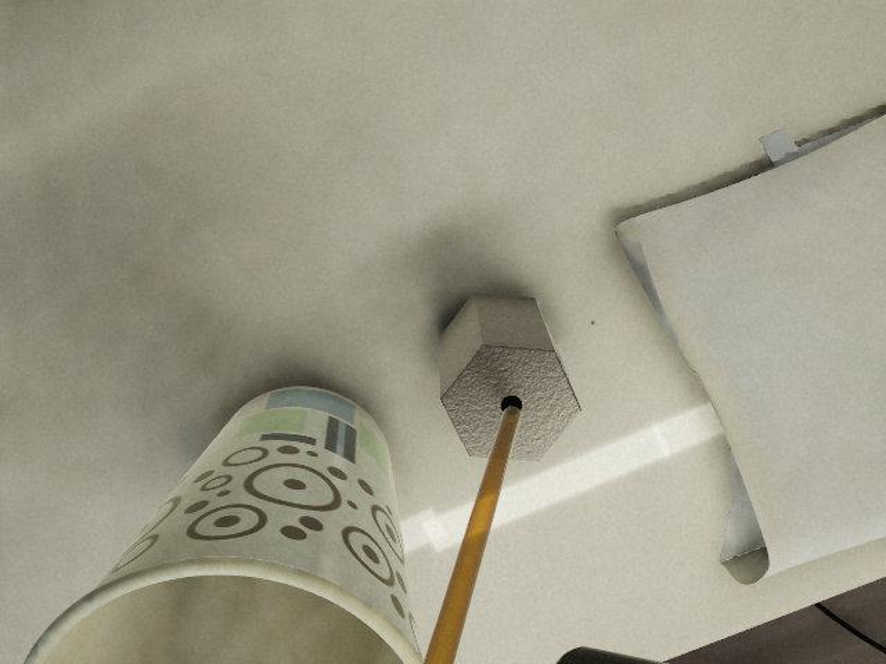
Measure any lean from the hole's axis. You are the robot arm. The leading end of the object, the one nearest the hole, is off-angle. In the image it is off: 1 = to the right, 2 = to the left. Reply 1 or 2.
1
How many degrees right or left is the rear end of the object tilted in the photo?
12.0° left.
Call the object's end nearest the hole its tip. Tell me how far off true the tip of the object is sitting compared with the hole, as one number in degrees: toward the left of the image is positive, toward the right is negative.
-12.0°
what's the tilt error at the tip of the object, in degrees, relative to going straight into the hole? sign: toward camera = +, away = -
-3.2°
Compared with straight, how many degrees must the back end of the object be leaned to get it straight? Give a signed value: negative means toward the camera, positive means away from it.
+3.2°
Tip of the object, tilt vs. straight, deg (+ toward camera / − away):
-3.2°
